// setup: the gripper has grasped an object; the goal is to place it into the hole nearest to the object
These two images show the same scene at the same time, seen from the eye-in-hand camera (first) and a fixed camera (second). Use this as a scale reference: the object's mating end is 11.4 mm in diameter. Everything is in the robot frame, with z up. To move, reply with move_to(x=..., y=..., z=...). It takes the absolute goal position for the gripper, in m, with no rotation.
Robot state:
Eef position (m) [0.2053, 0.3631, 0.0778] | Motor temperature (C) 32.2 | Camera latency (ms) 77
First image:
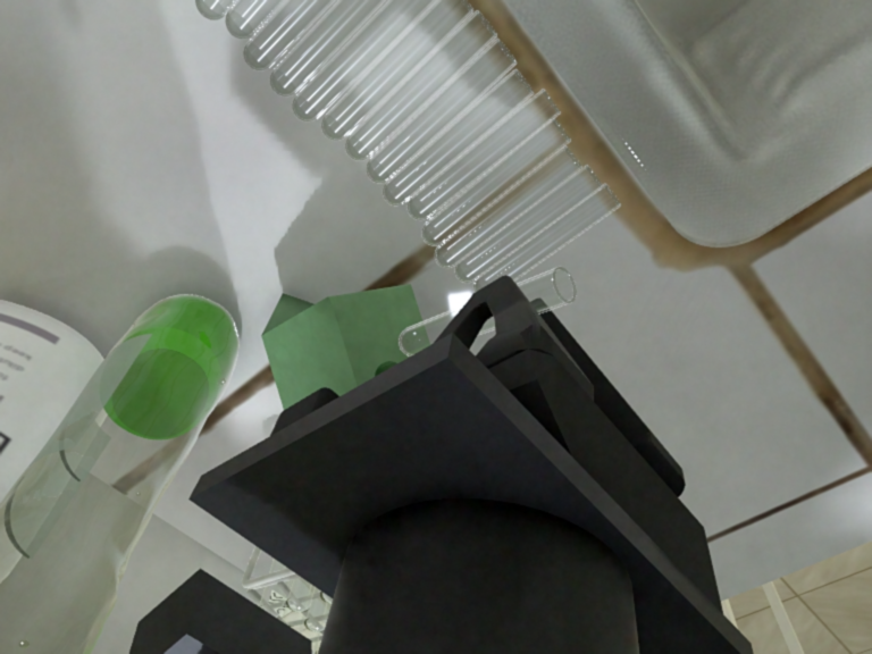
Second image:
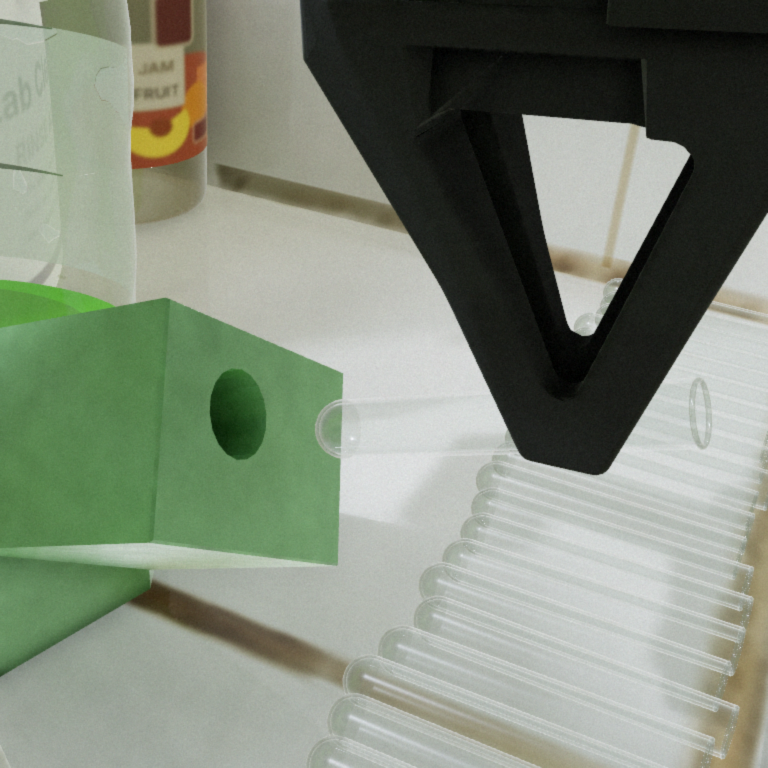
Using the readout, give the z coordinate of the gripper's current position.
0.0778 m
